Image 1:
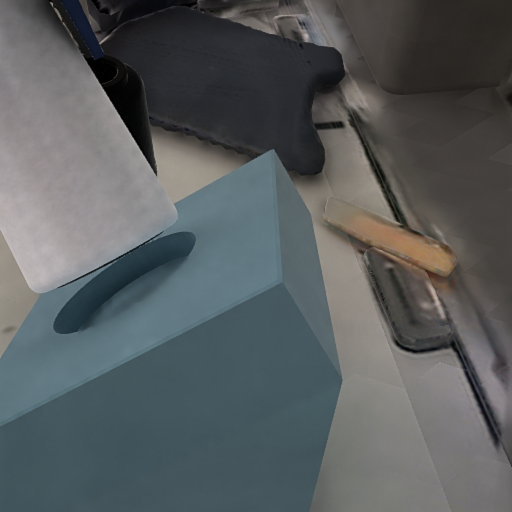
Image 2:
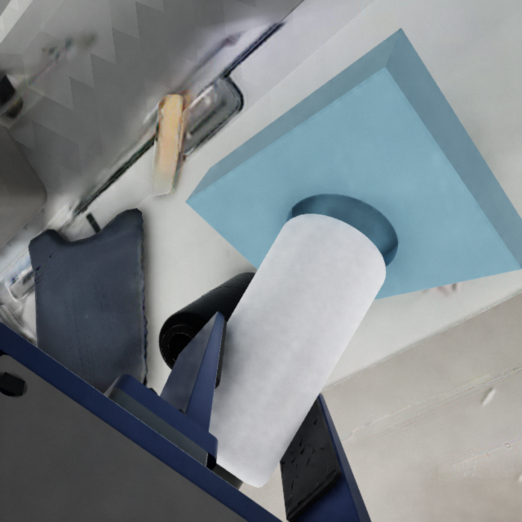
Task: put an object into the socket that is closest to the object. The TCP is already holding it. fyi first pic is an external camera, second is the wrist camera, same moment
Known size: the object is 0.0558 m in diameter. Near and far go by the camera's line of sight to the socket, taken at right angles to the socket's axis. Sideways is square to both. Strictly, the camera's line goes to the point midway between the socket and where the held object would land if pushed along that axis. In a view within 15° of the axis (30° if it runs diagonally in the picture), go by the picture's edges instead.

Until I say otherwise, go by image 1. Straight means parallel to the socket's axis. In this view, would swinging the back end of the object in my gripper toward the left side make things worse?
No

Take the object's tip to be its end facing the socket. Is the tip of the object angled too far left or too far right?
Too far left

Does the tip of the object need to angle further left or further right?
Further right

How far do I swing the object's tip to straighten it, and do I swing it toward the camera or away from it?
10°, away from the camera
